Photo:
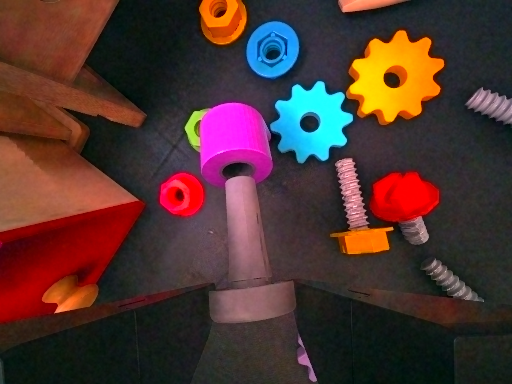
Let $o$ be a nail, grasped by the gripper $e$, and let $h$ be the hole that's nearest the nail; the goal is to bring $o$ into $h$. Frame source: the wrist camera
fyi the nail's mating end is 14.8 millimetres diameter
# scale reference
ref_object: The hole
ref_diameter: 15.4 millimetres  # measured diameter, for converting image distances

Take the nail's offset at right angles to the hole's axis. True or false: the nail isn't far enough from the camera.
True
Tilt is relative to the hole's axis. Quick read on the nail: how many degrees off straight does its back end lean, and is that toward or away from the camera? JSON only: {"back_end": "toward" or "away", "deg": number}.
{"back_end": "away", "deg": 5}
